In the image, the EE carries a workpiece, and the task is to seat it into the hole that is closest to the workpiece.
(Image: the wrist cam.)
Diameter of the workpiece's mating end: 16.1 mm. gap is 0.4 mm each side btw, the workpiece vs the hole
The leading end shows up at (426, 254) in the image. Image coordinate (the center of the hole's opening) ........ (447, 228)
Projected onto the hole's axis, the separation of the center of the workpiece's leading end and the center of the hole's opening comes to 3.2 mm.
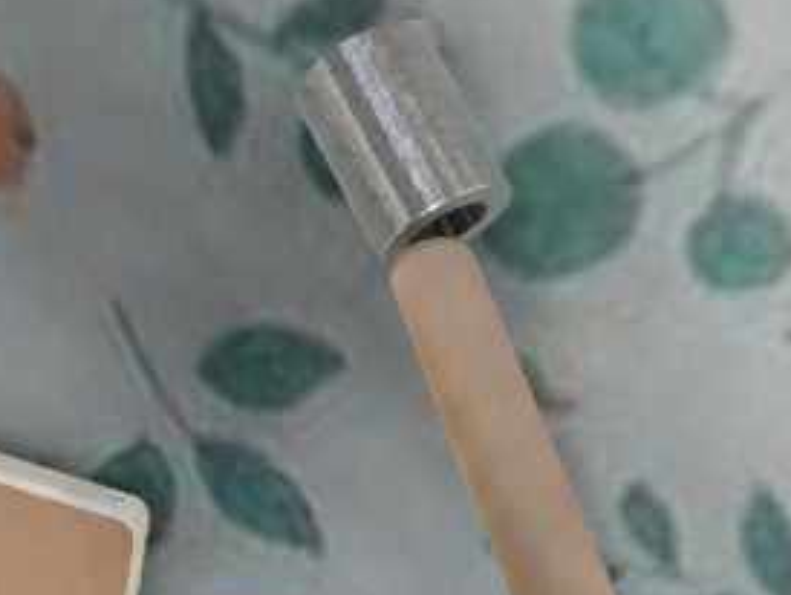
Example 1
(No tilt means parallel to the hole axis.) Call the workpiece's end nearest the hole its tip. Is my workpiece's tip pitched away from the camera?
Yes.
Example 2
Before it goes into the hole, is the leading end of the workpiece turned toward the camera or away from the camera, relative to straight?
away
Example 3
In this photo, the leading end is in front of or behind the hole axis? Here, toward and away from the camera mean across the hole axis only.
in front
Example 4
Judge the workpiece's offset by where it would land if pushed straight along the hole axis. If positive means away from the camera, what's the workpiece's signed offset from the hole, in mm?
-2.9 mm
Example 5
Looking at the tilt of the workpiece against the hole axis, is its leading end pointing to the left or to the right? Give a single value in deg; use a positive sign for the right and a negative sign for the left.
6
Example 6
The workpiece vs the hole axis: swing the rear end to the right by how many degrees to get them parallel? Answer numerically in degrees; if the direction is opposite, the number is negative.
6
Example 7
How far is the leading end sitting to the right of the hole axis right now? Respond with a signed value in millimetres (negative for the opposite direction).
-5.8
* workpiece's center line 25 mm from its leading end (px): (469, 363)
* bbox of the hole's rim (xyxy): [408, 202, 487, 252]
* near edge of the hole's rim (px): (441, 215)
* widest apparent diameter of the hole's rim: 90 px
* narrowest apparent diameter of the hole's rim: 27 px
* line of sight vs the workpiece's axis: 54°
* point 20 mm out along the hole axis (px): (498, 321)
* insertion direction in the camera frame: [-0.48, -0.88, 0.05]
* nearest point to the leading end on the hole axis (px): (455, 242)
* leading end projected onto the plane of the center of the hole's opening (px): (418, 239)
